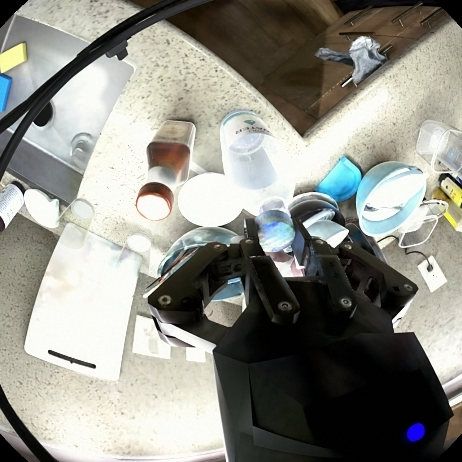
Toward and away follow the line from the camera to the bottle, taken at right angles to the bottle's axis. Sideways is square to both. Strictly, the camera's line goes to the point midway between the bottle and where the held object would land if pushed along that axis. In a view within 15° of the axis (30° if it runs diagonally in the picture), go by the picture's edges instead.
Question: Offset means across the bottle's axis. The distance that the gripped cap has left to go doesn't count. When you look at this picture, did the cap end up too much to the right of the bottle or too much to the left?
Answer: left
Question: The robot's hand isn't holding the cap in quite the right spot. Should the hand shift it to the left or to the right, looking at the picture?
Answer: It should shift it to the right.
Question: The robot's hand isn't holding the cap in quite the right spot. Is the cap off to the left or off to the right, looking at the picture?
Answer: It's off to the left.
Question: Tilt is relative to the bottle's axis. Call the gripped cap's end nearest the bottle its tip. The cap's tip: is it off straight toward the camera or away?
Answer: Away, by 6°.
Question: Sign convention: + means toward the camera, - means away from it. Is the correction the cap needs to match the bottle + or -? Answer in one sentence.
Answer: The correction is -.
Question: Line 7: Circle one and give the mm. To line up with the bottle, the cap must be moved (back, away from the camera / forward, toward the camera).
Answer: Back, away from the camera, 11 mm
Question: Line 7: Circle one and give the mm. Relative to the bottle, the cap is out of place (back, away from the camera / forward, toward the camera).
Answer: Forward, toward the camera, 11 mm
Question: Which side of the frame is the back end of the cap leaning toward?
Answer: Left
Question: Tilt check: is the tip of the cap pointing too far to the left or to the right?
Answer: right
